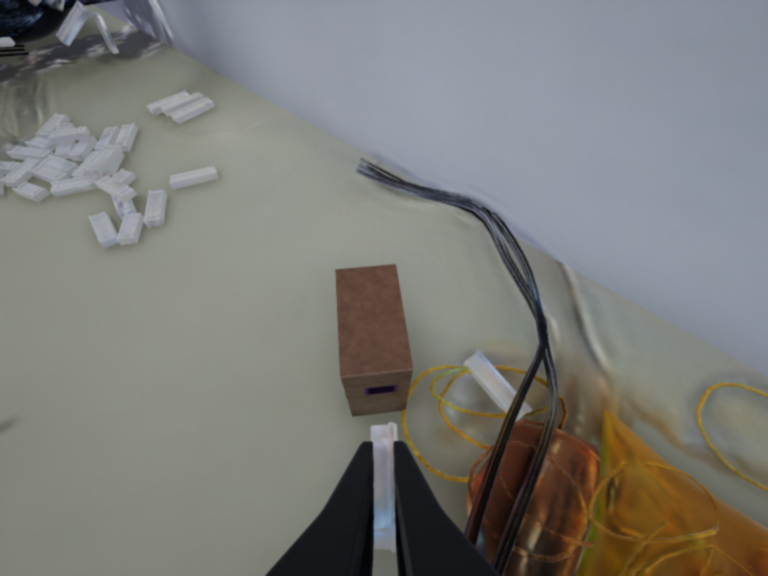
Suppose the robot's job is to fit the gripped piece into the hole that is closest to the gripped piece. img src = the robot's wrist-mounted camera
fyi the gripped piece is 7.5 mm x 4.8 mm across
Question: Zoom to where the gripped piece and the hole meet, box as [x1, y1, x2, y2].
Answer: [300, 330, 500, 530]
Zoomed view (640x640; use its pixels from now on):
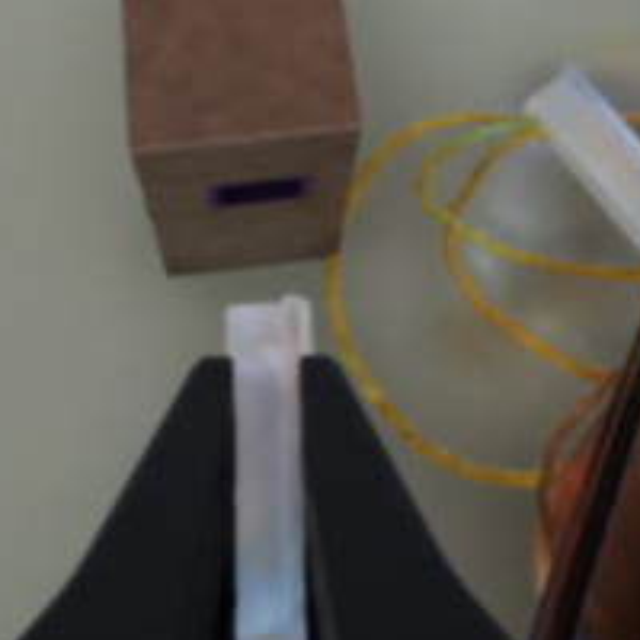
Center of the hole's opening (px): (260, 192)
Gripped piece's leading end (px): (267, 299)
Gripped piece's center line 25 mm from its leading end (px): (272, 608)
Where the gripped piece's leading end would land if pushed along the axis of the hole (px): (256, 193)
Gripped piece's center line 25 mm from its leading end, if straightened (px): (300, 606)
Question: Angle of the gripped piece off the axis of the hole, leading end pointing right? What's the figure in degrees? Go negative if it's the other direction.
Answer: 5
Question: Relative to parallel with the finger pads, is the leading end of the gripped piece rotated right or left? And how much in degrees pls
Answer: 0 degrees
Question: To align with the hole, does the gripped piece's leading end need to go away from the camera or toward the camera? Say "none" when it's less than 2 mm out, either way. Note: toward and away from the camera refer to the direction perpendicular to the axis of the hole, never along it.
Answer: none
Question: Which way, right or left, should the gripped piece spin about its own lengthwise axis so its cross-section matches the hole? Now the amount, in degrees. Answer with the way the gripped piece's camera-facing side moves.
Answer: Right, 18 degrees
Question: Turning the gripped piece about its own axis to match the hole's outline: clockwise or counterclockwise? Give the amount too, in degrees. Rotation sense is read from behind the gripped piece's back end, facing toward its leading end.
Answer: Clockwise, 18 degrees
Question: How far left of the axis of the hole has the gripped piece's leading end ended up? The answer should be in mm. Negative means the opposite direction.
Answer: 0.4
